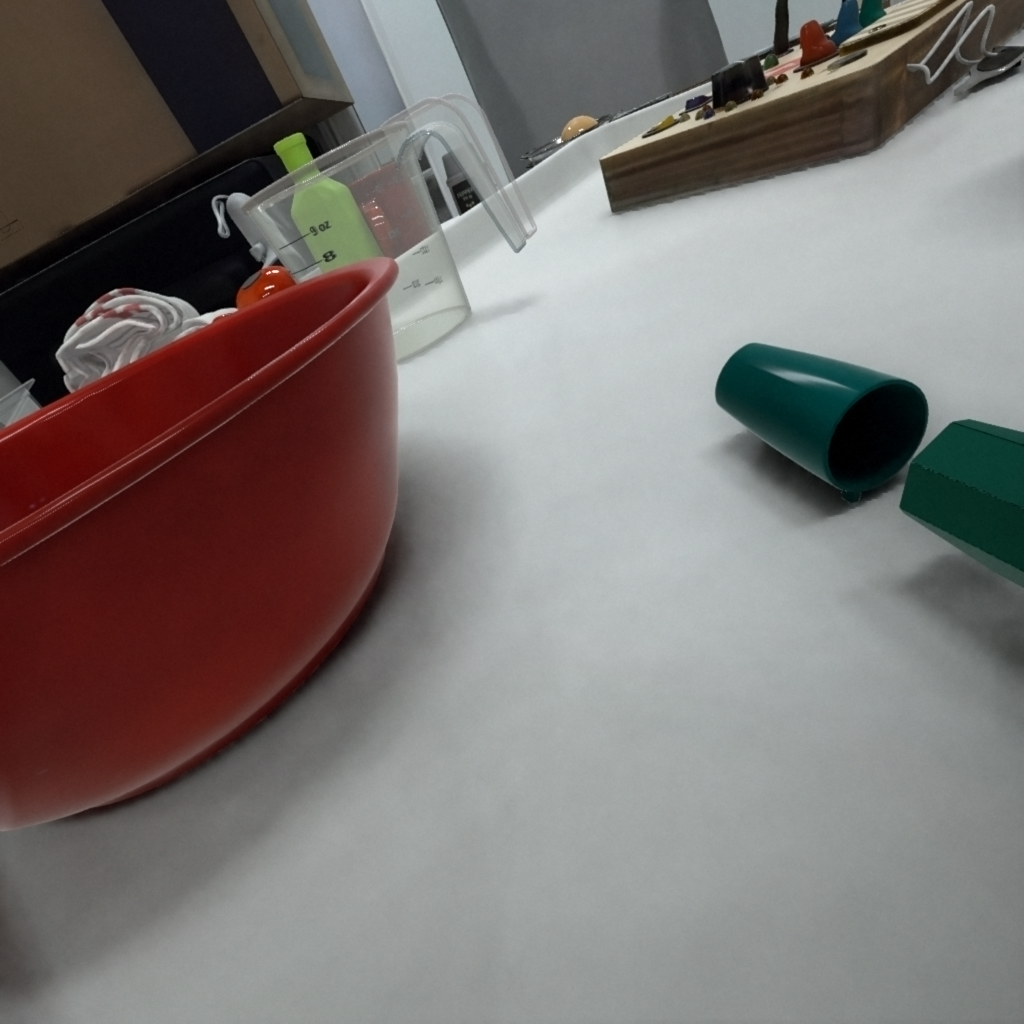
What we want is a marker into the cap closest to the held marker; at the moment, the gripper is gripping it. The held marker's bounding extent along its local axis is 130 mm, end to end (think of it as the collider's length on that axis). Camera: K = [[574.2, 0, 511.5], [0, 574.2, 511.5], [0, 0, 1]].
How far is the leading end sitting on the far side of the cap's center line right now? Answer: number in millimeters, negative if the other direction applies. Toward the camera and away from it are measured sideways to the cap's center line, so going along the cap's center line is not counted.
-6.0
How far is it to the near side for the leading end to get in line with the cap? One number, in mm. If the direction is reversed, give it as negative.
-6.0
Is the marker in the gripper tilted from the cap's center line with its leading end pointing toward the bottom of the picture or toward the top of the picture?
down
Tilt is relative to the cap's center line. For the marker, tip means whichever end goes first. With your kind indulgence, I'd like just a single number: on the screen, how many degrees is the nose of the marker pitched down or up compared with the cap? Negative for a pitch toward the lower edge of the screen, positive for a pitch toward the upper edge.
-2°
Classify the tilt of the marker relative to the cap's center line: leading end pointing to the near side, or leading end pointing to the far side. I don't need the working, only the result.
far side
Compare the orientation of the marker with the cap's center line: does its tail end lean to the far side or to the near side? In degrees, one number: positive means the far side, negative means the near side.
-2
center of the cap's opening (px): (875, 438)
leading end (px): (956, 475)
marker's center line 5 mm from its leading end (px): (995, 492)
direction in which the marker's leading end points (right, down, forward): [-0.22, -0.42, 0.88]
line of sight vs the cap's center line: 50°
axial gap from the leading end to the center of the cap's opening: 17.6 mm
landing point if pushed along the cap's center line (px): (849, 427)
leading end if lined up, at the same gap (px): (984, 488)
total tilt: 3°
